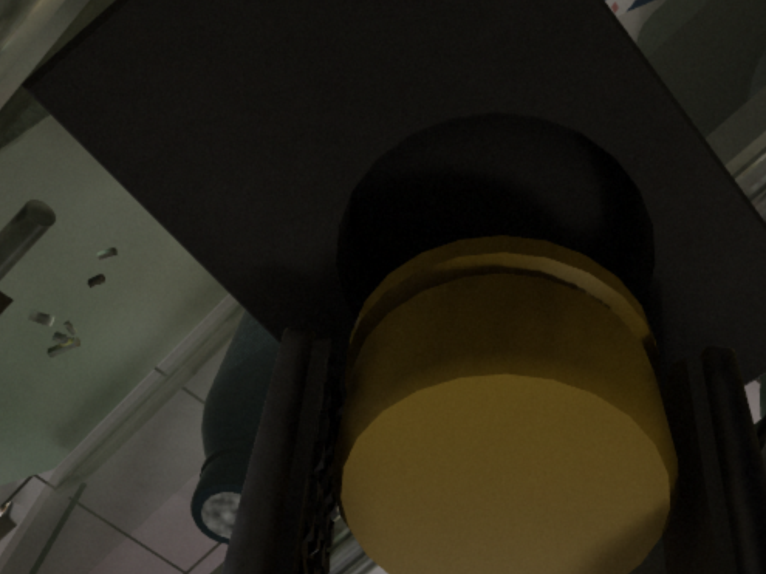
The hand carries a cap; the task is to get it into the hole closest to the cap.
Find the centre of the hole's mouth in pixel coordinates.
x=494, y=262
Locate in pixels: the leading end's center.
x=501, y=366
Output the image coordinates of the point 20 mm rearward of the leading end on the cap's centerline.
x=503, y=472
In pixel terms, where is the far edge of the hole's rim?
x=503, y=393
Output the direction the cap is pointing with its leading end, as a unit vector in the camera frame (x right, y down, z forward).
[0.05, -0.42, 0.91]
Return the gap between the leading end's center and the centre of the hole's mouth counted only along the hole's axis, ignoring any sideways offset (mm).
5.3 mm
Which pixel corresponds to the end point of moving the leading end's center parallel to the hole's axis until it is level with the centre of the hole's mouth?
x=499, y=345
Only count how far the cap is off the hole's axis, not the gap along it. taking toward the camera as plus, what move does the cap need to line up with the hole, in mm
+14.6 mm
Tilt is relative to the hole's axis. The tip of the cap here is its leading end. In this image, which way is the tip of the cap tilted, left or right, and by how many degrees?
Right, 2 degrees
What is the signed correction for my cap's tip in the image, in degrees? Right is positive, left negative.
-2°
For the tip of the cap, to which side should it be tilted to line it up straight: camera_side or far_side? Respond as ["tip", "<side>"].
["tip", "far_side"]
